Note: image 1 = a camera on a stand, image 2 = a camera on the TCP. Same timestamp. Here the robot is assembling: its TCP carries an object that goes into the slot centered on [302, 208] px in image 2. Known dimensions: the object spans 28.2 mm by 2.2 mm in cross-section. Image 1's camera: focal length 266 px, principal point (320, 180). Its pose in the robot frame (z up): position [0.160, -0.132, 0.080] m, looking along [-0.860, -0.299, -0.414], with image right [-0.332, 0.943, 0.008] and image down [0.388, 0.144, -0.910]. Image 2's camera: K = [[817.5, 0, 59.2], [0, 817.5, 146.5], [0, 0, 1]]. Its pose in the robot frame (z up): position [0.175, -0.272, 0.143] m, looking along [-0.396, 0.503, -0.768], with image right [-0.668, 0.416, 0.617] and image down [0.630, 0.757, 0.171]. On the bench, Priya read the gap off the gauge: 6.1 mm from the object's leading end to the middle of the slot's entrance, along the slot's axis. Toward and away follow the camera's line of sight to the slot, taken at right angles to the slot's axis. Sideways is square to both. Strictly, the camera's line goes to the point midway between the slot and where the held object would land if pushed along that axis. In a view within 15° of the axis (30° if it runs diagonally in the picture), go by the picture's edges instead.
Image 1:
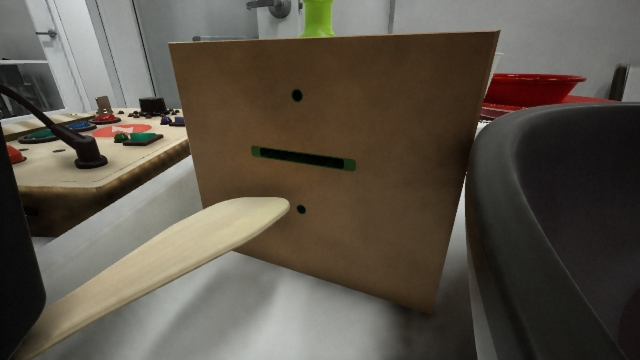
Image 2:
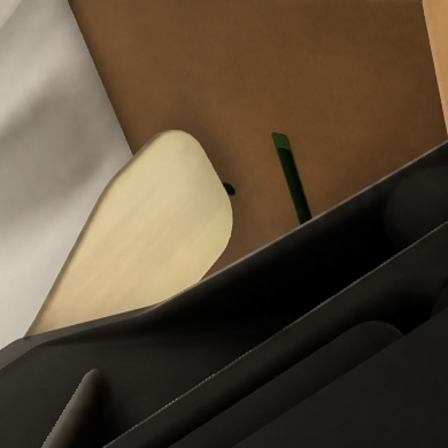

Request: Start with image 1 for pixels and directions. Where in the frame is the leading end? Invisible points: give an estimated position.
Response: (262, 199)
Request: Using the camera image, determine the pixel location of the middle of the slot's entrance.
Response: (299, 157)
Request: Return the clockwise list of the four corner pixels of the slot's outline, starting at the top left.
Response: (259, 147), (344, 159), (343, 169), (260, 156)
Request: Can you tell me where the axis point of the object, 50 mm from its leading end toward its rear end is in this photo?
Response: (82, 307)
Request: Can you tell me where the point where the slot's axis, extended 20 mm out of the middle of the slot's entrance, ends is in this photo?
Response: (262, 182)
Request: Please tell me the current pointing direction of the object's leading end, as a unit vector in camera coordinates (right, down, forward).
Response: [0.40, -0.29, 0.87]
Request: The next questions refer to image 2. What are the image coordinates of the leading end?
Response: (212, 170)
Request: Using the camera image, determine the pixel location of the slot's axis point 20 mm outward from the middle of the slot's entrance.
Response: (240, 274)
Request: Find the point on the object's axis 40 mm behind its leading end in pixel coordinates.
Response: (87, 307)
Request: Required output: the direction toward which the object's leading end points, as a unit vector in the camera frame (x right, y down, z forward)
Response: [0.64, -0.58, 0.51]
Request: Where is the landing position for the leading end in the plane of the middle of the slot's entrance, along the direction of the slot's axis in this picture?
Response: (230, 152)
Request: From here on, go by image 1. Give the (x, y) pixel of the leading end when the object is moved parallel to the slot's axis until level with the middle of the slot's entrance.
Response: (273, 191)
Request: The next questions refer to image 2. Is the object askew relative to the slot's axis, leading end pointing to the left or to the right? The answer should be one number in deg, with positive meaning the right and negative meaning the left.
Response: -3
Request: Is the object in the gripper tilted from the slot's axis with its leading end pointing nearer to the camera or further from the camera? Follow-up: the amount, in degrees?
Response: Further, 4°
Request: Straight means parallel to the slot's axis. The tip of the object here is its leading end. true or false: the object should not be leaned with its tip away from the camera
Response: true
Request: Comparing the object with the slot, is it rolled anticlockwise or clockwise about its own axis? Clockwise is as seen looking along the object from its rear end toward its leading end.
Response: Anticlockwise
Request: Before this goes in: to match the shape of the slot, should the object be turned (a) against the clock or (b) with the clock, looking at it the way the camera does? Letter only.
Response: b
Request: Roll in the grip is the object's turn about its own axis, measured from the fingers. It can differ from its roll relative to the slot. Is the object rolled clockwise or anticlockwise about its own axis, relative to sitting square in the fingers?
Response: Clockwise
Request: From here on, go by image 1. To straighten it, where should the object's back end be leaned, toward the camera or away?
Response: It should be leaned away from the camera.
